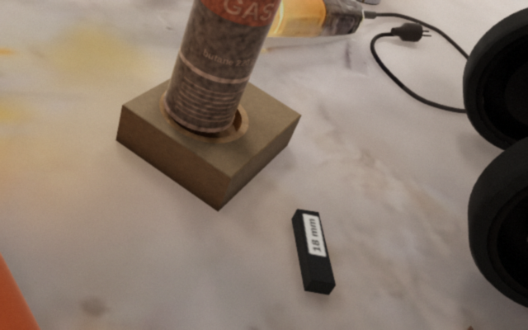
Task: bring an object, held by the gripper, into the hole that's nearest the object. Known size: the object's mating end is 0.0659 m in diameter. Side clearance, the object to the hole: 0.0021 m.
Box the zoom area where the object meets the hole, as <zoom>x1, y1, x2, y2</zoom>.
<zoom>80, 0, 300, 220</zoom>
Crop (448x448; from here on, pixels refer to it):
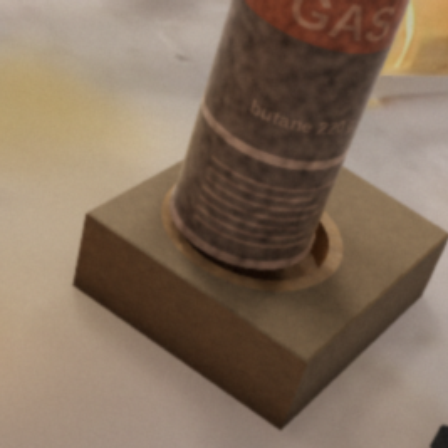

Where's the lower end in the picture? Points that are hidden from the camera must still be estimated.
[242, 220]

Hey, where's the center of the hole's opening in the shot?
[254, 227]

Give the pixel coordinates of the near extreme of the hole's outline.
[240, 274]

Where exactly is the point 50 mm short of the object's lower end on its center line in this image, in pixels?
[274, 129]

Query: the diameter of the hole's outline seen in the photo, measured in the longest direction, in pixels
157 px

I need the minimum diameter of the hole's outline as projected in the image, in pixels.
93 px

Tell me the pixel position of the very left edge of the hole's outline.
[178, 203]

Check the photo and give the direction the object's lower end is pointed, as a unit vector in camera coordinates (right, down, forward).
[-0.35, 0.70, 0.63]

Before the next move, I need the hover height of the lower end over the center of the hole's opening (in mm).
2.5 mm

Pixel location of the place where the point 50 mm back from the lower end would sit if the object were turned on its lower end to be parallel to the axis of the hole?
[270, 128]

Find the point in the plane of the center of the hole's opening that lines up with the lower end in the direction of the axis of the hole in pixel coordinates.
[240, 225]

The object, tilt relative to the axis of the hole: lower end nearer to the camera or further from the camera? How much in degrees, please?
nearer, 0.4 degrees

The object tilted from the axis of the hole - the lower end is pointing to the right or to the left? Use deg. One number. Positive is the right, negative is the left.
-2.0

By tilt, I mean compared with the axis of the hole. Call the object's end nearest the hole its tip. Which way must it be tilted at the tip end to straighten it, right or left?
right

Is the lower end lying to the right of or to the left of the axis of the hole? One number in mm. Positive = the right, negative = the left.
-6.0

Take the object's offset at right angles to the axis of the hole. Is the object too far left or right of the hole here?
left

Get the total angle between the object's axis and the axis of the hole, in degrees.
2.0 degrees
